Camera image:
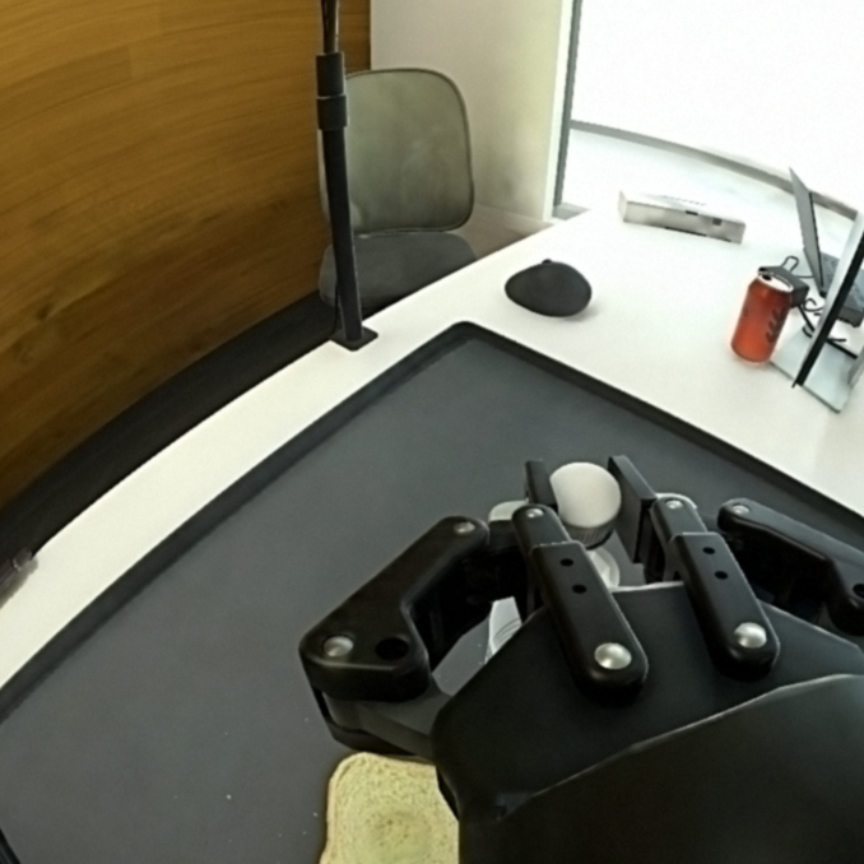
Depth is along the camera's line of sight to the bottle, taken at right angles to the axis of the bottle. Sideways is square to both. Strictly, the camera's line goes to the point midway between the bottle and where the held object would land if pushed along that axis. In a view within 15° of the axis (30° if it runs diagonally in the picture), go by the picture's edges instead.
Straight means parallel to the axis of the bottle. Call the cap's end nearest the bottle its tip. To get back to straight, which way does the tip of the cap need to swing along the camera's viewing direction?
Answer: Toward the camera
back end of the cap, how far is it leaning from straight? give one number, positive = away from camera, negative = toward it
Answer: -8°
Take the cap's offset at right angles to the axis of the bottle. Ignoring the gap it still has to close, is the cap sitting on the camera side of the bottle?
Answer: No
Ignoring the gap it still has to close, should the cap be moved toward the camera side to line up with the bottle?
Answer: Yes
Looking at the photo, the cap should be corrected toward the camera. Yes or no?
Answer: Yes
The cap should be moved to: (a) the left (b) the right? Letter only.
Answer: b
